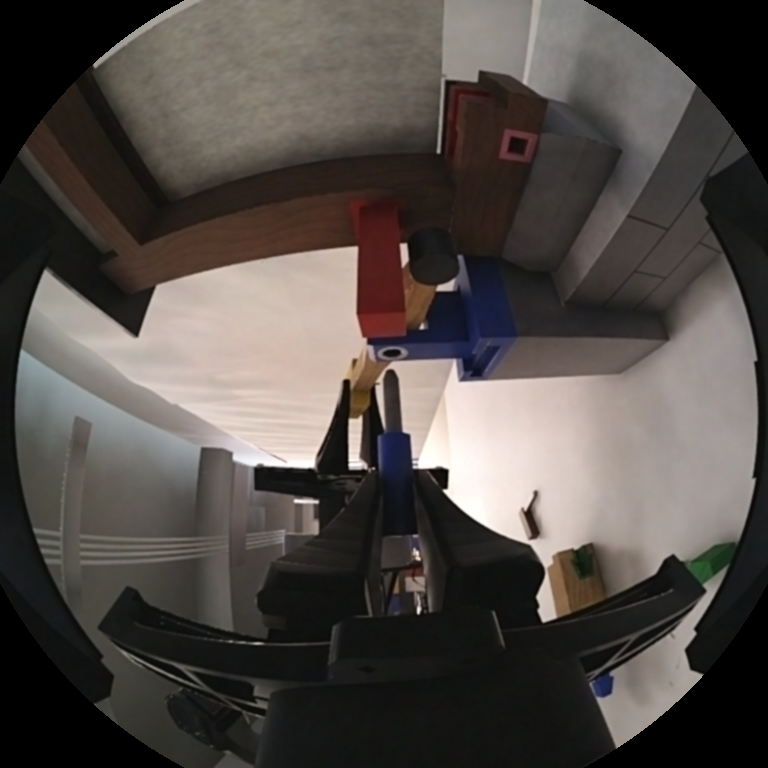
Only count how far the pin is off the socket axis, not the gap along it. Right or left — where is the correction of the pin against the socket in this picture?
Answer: Right
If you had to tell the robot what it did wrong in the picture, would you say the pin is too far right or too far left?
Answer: I'd say it's too far left.
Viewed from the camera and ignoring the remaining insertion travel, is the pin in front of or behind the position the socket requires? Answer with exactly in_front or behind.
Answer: behind
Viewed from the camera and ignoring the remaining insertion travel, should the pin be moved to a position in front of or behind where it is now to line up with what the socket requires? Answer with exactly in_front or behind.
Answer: in_front
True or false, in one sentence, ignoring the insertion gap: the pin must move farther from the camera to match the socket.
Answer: False, it must not move farther from the camera.
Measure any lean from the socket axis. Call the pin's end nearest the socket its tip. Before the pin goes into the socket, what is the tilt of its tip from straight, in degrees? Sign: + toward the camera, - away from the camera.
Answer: -11°
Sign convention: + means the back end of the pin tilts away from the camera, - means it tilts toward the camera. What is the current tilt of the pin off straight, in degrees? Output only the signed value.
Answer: -11
